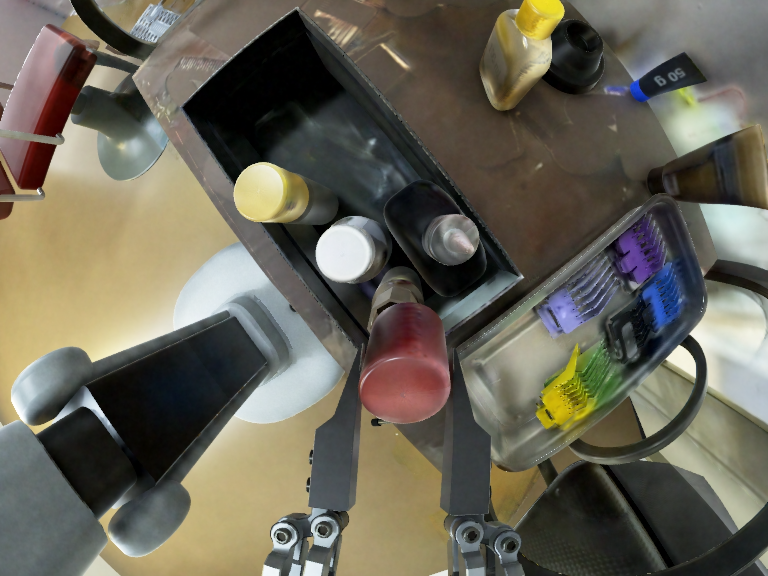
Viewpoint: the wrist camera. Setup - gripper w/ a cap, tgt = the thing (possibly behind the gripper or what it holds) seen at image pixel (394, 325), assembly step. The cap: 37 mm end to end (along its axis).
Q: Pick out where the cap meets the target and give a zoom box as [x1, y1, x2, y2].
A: [350, 250, 500, 400]
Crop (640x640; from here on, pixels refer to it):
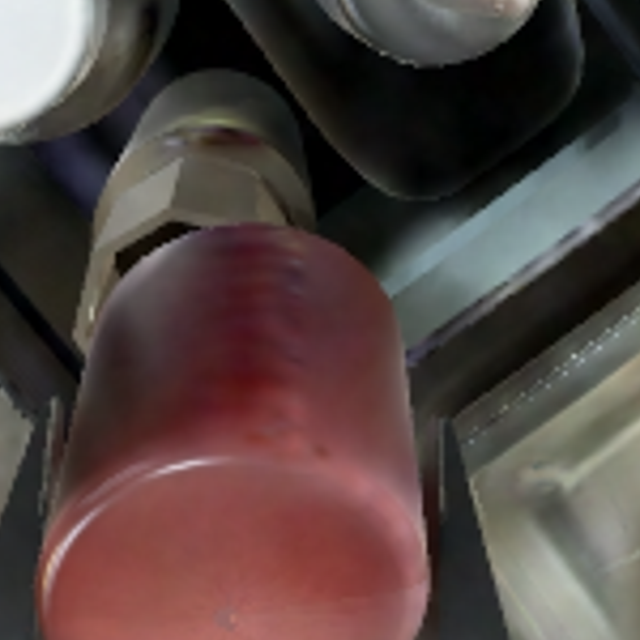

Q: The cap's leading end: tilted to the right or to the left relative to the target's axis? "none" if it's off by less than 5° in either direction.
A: none

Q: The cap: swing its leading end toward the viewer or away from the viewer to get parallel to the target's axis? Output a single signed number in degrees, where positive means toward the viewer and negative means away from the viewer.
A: -14

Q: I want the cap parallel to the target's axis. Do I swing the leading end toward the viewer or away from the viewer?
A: Away

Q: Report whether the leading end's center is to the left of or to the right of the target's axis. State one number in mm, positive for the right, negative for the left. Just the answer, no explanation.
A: 6.4

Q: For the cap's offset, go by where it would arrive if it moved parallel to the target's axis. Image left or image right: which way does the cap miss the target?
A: Image right

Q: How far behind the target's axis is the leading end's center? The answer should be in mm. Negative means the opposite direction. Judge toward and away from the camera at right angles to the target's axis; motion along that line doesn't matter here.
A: -2.3

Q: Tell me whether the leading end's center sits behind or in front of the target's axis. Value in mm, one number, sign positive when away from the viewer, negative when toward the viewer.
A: -2.3
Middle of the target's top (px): [188, 320]
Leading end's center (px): [245, 363]
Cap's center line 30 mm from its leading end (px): [244, 558]
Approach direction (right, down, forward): [0.07, -0.17, 0.98]
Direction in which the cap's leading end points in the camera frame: [0.06, -0.41, 0.91]
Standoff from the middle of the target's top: 21.1 mm
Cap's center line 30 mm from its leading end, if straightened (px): [243, 481]
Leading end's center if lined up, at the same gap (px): [178, 379]
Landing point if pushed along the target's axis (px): [246, 305]
